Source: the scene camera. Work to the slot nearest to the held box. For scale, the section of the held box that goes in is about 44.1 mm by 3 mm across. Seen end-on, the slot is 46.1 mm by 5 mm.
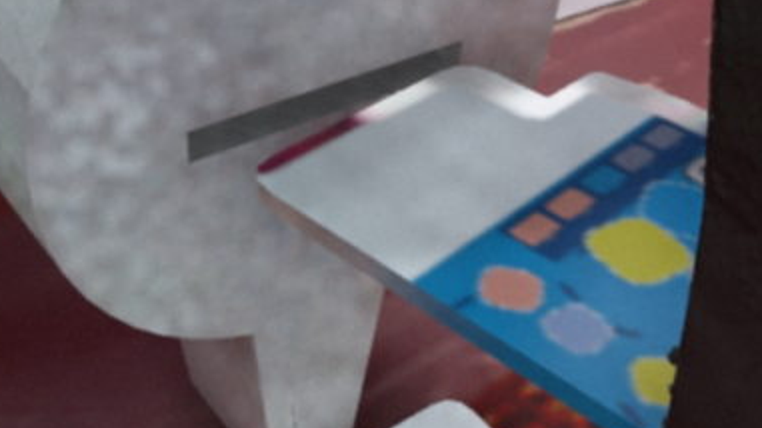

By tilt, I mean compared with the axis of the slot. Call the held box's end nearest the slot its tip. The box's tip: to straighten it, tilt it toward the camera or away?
Away, by 4°.

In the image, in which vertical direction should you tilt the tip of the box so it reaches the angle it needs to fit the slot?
Up
